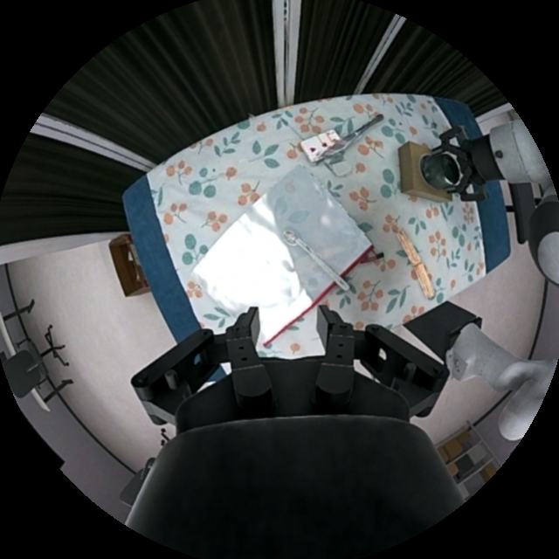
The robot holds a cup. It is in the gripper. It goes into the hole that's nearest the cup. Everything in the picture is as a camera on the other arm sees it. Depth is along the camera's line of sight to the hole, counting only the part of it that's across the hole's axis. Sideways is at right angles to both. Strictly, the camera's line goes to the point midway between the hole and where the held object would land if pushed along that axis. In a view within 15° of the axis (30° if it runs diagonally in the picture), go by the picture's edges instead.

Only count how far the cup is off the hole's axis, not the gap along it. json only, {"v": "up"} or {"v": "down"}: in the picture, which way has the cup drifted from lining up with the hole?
{"v": "down"}

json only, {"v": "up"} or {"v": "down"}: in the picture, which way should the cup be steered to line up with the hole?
{"v": "up"}
